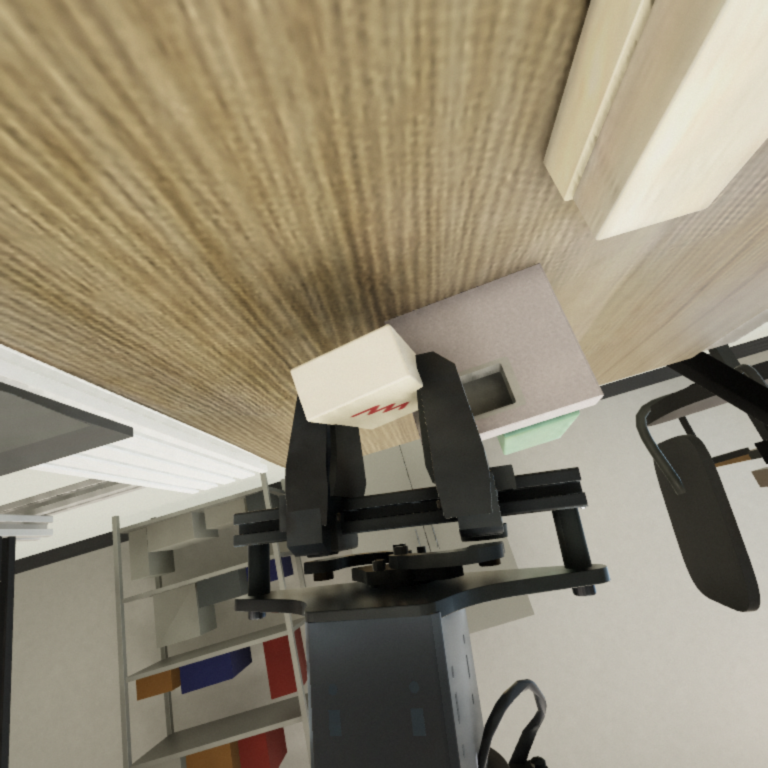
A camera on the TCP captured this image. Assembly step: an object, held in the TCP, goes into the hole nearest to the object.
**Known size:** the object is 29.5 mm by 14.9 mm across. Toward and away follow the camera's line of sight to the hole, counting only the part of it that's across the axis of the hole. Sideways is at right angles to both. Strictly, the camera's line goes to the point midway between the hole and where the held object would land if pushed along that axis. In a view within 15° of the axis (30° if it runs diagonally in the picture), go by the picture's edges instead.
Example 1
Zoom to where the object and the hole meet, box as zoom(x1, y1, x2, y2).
zoom(180, 170, 550, 540)
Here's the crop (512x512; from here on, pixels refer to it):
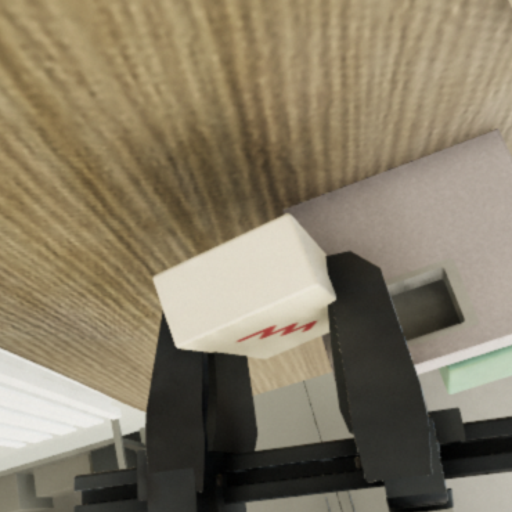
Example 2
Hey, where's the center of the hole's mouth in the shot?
(398, 312)
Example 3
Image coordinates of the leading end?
(302, 315)
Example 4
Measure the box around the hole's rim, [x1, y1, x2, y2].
[336, 266, 465, 358]
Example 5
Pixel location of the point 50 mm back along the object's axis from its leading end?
(249, 288)
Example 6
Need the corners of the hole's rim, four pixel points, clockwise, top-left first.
(336, 303), (443, 266), (465, 321), (354, 358)
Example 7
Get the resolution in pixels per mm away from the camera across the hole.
3.6
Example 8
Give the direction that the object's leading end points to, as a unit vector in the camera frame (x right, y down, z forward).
[0.24, 0.14, 0.96]
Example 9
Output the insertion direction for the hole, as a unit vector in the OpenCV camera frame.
[0.25, 0.28, 0.93]
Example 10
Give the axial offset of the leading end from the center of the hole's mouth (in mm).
2.7 mm
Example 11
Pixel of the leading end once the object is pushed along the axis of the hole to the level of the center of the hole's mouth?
(304, 317)
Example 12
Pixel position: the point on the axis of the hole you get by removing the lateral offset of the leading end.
(398, 309)
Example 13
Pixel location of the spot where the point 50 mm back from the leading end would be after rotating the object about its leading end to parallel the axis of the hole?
(248, 253)
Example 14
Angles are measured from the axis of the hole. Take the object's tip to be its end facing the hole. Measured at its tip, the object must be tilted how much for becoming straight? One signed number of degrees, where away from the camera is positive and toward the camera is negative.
-8°
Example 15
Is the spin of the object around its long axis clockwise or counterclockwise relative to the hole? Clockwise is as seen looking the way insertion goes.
Counterclockwise
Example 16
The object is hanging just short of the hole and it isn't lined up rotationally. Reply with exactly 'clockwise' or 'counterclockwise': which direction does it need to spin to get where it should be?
clockwise
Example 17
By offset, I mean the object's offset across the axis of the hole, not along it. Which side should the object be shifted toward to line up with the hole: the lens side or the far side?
the lens side
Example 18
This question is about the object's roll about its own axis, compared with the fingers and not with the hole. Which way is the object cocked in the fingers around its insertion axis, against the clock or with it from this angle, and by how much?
Against the clock, 13°
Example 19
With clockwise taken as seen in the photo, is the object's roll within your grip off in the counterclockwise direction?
Yes
